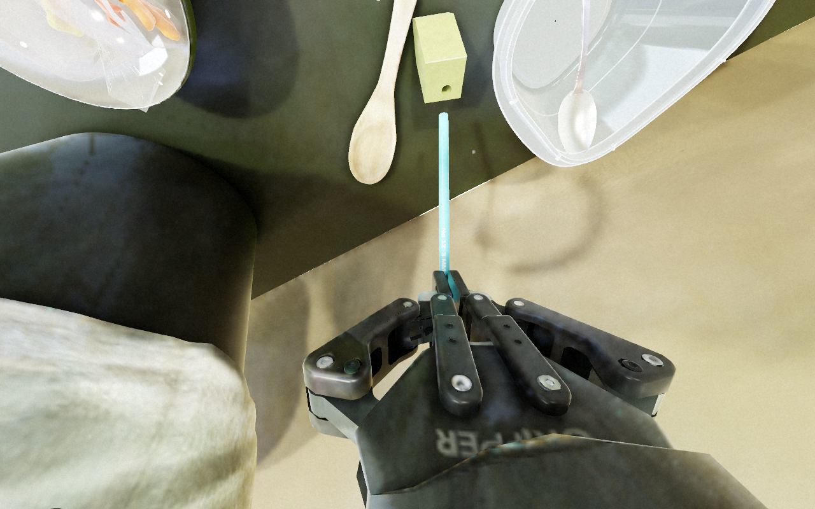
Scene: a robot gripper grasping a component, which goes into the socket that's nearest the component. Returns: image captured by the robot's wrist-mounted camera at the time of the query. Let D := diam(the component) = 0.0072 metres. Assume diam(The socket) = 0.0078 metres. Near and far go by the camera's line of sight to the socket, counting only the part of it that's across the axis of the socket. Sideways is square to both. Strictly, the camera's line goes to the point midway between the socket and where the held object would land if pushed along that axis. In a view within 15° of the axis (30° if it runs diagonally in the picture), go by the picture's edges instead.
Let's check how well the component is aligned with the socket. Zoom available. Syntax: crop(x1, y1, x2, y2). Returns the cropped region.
crop(390, 60, 490, 160)
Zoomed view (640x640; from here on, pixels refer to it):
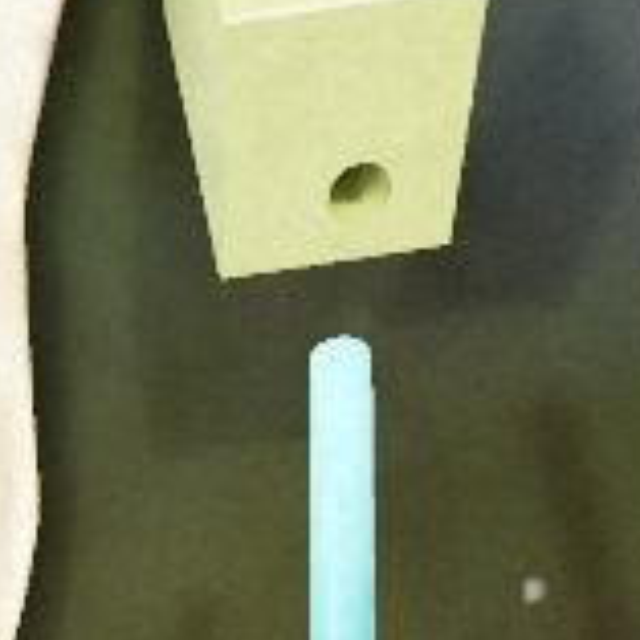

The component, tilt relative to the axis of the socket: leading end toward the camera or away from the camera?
toward

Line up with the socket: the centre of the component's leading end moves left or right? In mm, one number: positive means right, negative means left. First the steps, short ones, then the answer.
Leading end at [340, 353], socket at [359, 194]
Gap along the axis ≈ 24.2 mm
Pushed straight in, it lands at [305, 207]
Its miss has a component of 56.5 px left
Scale that way ≈ 8.61 px/mm
Offset = 56.5 / 8.61 = 6.6 mm
Final answer: 6.6

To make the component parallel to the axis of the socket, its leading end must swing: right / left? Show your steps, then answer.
Leading end at [340, 353]
30 mm back along its center line: [341, 593]
If it were straight, that would be at [388, 552]
The difference has a component of 56.6 px left
At about 9.13 px/mm, that's 56.6 / 9.13 = 6.2 mm
Its back end leans asin(6.2 / 30) = 12° that way, so its leading end points right
Final answer: left

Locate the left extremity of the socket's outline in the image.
[328, 207]

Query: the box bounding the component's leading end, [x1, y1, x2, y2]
[309, 332, 371, 373]

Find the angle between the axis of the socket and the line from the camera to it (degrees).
39

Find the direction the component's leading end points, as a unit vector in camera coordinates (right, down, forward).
[0.01, -0.99, 0.11]
